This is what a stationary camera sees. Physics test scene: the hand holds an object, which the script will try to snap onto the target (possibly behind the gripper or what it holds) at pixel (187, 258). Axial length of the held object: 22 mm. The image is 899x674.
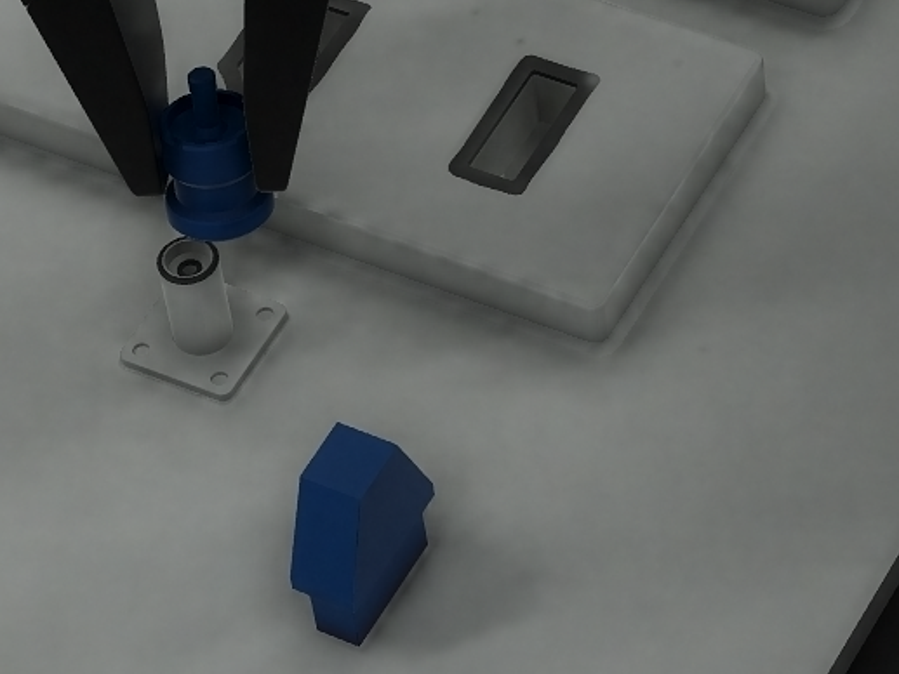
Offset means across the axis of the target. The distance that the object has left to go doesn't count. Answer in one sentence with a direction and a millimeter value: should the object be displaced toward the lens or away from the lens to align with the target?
It should be displaced 2 mm away from the lens.

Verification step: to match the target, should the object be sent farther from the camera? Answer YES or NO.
YES

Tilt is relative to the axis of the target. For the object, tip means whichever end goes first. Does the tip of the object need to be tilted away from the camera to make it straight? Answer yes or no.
yes

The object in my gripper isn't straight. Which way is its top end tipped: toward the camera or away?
Away from the camera.

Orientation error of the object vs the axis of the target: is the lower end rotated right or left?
Left

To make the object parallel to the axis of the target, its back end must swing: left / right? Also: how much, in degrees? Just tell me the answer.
Left, 2.2 deg

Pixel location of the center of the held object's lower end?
[221, 210]

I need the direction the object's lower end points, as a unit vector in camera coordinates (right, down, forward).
[0.12, 0.77, 0.63]

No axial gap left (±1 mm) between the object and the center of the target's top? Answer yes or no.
No

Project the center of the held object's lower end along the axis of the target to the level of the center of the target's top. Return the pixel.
[231, 259]
